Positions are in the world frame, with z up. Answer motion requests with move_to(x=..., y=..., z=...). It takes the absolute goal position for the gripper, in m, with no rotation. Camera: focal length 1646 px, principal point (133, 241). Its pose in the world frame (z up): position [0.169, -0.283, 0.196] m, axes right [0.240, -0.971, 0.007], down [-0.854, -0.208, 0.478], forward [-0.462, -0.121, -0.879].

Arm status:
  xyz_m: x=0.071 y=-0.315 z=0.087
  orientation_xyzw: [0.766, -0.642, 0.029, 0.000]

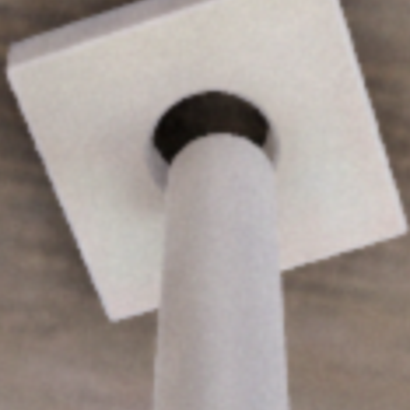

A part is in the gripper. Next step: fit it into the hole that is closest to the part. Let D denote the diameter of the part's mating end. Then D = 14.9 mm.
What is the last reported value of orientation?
[0.766, -0.642, 0.029, 0.000]

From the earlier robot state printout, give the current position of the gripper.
x=0.071 y=-0.315 z=0.087

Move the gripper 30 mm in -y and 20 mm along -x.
move_to(x=0.051, y=-0.345, z=0.087)
